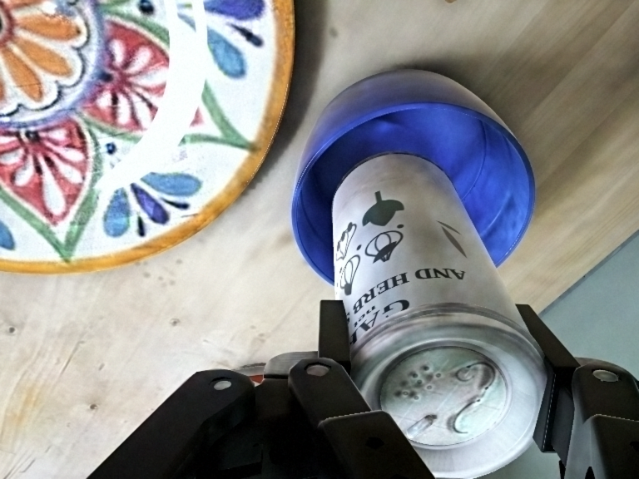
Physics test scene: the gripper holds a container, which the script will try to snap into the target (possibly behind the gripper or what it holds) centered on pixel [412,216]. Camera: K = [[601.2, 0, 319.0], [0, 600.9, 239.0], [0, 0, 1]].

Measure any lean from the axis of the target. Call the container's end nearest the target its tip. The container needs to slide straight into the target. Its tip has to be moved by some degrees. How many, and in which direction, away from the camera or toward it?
10.5 degrees, toward the camera.
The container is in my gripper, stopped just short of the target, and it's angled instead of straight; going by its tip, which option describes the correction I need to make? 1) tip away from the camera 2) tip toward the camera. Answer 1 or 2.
2
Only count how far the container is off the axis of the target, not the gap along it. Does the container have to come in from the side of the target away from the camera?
No
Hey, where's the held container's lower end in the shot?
(394, 211)
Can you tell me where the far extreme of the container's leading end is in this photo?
(407, 265)
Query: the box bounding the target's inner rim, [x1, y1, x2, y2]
[297, 109, 529, 300]
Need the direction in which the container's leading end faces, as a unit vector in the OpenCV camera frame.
[0.01, -0.46, 0.89]
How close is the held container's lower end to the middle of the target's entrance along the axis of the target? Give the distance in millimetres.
24 mm
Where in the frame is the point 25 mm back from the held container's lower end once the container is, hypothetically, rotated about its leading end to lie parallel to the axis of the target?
(403, 251)
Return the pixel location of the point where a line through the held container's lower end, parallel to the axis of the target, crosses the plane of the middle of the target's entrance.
(387, 178)
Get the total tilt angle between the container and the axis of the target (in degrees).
10.5
